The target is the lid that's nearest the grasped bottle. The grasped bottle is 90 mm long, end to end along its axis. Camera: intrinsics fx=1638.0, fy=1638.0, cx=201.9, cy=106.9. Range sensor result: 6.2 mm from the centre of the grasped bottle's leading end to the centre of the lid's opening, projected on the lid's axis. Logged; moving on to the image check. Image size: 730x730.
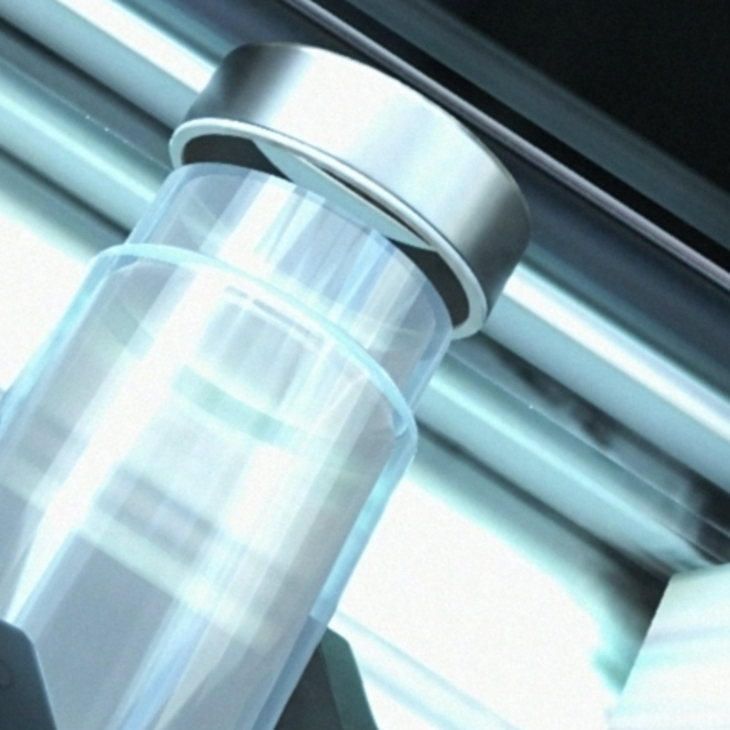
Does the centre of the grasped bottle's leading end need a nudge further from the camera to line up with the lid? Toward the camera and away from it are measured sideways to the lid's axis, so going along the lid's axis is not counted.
Yes
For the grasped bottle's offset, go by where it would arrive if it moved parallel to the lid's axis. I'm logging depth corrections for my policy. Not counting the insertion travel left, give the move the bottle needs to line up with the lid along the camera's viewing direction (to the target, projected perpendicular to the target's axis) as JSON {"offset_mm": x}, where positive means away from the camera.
{"offset_mm": 5.1}
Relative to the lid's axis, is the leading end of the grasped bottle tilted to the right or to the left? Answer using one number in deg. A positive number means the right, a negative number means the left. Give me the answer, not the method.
-1
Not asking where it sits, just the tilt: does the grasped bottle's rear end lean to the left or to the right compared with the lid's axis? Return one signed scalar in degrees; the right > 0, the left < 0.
1
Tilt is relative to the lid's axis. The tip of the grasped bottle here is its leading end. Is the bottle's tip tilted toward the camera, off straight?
No.
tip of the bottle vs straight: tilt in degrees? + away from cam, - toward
+5°
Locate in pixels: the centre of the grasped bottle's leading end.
[303, 265]
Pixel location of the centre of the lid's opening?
[321, 235]
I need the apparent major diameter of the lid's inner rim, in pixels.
333 px
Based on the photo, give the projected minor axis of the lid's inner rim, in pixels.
112 px
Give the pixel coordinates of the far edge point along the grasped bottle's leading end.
[273, 316]
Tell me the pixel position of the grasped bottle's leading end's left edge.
[163, 183]
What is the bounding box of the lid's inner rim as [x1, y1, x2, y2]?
[180, 133, 469, 331]
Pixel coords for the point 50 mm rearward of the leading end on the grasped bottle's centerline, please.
[85, 646]
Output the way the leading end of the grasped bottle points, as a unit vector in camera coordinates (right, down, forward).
[0.48, -0.76, 0.44]
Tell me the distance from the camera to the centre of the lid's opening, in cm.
20.2 cm
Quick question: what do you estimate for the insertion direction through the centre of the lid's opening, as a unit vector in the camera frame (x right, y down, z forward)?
[0.52, -0.78, 0.36]
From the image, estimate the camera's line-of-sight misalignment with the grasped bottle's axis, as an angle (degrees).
67 degrees
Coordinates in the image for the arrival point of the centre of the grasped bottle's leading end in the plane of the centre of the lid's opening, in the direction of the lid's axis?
[329, 223]
